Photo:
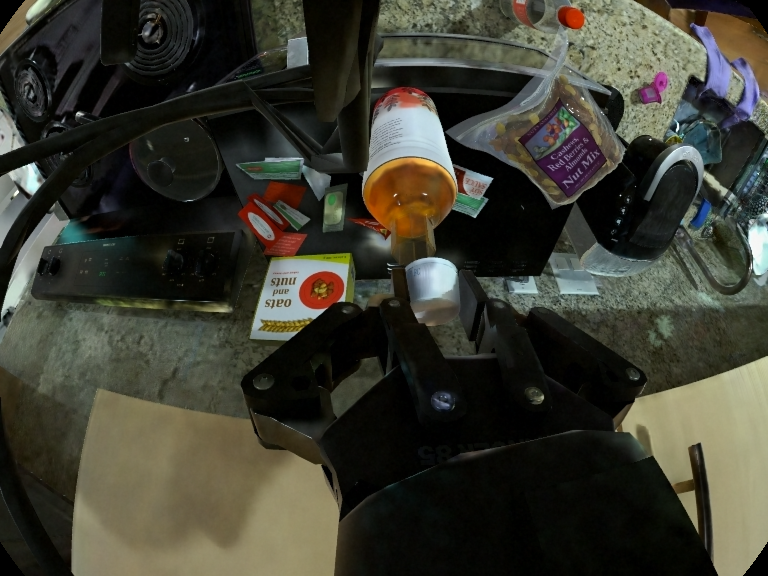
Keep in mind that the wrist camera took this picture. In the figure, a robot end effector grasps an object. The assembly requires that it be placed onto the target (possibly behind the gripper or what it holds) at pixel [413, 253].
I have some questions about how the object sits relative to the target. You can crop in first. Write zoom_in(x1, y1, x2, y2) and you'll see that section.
zoom_in(350, 220, 480, 350)
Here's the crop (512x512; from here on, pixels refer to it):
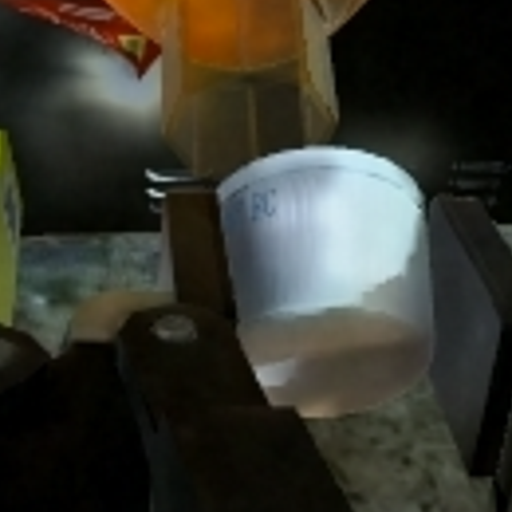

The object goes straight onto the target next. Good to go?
Not yet. Swing the object's tail end 2° right, pivoting on its leading end. Shift the object 8.0 mm left and 4.2 mm to the near side. Then guide it straight on.
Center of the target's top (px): [250, 131]
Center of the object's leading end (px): [315, 217]
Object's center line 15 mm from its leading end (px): [320, 307]
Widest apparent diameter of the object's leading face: 218 px
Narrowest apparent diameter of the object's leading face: 129 px
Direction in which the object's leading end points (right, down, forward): [0.04, -0.82, 0.57]

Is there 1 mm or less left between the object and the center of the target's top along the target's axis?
No
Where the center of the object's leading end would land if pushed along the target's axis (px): [306, 144]
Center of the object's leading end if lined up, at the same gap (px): [256, 204]
